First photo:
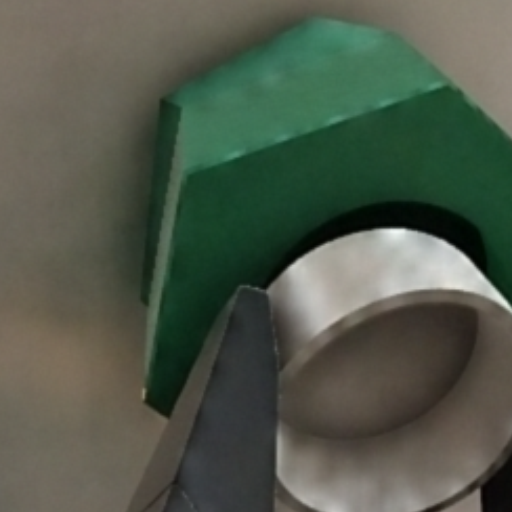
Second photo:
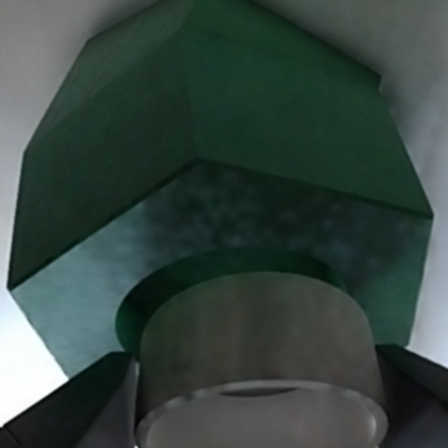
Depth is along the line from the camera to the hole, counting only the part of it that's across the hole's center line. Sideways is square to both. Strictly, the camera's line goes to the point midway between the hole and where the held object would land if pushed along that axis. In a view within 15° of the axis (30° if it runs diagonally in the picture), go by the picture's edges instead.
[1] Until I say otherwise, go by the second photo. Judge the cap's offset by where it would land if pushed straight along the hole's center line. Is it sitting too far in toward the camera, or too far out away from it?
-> Too far in toward the camera

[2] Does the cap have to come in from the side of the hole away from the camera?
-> No

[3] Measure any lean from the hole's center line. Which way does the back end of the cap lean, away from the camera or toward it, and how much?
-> Toward the camera, 2 degrees.

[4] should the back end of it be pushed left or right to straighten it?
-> right

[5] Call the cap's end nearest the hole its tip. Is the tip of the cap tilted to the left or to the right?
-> The tip is tilted to the right.

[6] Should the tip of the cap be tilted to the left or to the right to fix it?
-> The tip should be tilted to the left.

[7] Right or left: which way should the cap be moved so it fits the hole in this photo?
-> left

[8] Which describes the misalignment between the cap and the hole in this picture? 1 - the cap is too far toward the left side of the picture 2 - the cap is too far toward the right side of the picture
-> 2

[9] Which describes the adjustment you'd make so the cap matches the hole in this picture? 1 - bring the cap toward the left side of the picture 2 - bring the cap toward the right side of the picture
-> 1
